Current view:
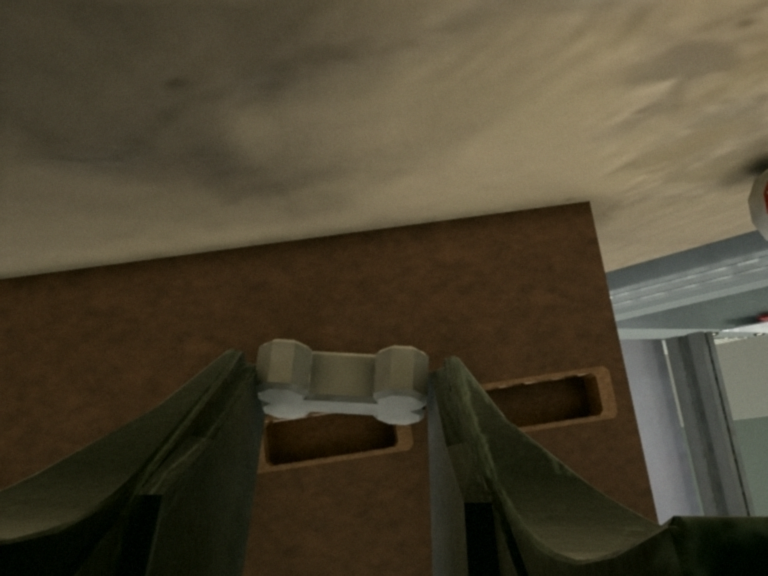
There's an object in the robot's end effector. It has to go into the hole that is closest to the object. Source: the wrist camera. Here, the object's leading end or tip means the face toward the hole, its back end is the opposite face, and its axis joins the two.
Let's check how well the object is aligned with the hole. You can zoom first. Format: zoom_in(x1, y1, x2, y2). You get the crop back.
zoom_in(190, 266, 500, 576)
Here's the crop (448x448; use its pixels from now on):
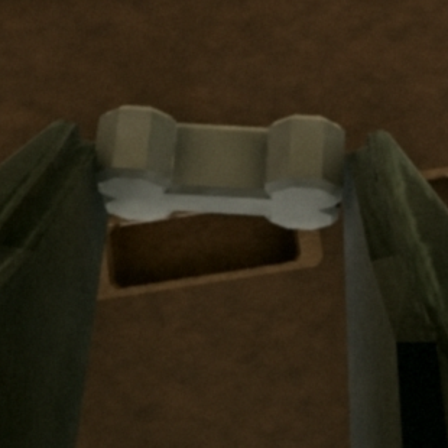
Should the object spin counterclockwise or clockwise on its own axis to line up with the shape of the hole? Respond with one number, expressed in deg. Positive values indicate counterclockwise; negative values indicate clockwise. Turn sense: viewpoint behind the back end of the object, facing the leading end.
12
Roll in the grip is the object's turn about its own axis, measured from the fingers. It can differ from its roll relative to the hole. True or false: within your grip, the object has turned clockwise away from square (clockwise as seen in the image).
True
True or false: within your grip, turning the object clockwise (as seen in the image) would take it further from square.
True
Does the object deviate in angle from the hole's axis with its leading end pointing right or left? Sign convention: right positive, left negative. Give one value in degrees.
1
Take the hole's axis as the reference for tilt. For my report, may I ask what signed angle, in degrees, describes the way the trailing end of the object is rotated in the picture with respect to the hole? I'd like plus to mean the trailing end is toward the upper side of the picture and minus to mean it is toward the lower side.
+18°
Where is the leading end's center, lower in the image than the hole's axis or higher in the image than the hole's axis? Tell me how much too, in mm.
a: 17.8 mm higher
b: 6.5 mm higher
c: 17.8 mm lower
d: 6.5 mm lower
b
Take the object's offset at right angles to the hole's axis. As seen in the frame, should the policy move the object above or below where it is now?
Below
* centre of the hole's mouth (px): [202, 243]
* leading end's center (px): [222, 192]
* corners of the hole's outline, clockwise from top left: [102, 225], [292, 197], [302, 260], [110, 290]
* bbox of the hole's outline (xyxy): [102, 197, 302, 290]
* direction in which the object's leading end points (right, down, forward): [-0.02, 0.49, 0.87]
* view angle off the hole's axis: 1 deg
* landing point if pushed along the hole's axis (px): [223, 205]
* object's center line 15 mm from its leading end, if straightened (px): [222, 185]
